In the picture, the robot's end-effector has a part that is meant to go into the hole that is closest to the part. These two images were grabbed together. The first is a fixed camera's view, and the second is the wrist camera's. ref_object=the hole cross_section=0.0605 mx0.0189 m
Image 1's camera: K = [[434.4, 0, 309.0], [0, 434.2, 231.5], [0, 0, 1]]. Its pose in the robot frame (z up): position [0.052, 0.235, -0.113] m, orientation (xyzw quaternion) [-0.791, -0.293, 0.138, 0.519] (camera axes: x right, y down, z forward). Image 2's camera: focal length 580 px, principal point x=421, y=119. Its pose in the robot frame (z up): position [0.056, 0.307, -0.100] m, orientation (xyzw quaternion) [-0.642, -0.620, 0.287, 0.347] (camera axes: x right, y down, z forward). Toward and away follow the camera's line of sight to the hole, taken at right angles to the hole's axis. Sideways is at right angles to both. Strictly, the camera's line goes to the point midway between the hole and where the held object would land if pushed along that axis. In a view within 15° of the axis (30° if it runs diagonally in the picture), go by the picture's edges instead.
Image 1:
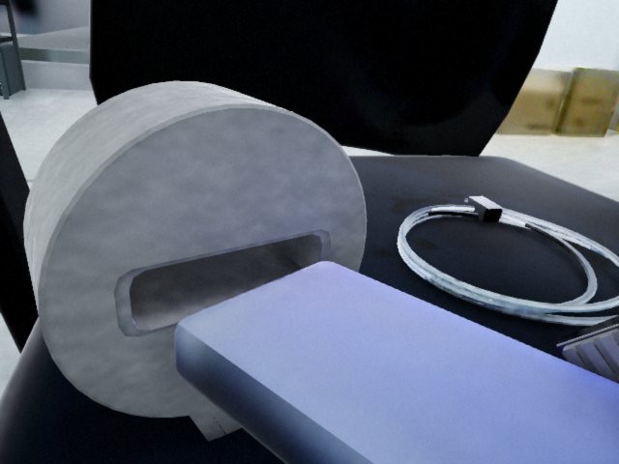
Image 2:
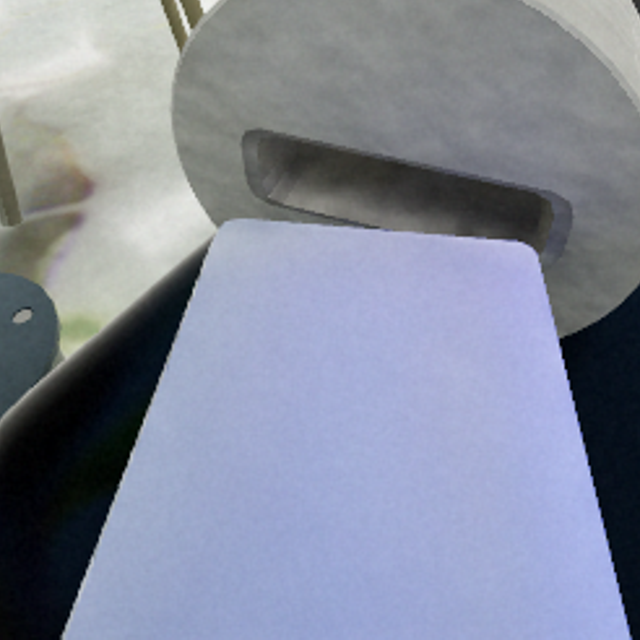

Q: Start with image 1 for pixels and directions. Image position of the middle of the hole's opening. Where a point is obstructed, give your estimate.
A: x=237, y=278

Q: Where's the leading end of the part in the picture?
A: x=258, y=305

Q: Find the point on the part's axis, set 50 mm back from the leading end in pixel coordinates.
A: x=424, y=399

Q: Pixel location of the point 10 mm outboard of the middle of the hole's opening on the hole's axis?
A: x=253, y=295

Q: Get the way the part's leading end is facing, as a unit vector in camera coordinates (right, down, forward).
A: [-0.76, -0.30, 0.57]

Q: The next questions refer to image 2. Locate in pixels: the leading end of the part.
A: x=379, y=252

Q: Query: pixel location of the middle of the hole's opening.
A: x=398, y=198

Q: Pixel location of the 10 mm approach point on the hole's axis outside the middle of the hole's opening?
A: x=383, y=234

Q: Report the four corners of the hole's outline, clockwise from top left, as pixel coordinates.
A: x=254, y=131, x=559, y=197, x=540, y=265, x=263, y=199

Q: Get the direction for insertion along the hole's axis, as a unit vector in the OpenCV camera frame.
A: [0.25, -0.56, 0.79]

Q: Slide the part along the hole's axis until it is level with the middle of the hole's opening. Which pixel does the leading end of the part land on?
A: x=398, y=204

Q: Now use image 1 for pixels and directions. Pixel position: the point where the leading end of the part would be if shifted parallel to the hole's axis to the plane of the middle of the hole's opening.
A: x=238, y=283

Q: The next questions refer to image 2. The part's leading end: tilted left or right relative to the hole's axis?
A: left

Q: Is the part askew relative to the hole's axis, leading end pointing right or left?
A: left

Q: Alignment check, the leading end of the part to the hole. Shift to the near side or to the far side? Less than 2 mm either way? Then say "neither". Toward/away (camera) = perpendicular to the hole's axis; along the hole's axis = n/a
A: neither

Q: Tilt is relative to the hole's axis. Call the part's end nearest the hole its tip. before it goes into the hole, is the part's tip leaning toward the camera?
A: no

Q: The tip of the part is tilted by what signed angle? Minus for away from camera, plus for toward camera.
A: -6°

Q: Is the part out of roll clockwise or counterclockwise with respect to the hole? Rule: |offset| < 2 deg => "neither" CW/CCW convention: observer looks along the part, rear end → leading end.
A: clockwise

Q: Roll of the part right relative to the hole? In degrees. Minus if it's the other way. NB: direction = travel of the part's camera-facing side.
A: 4
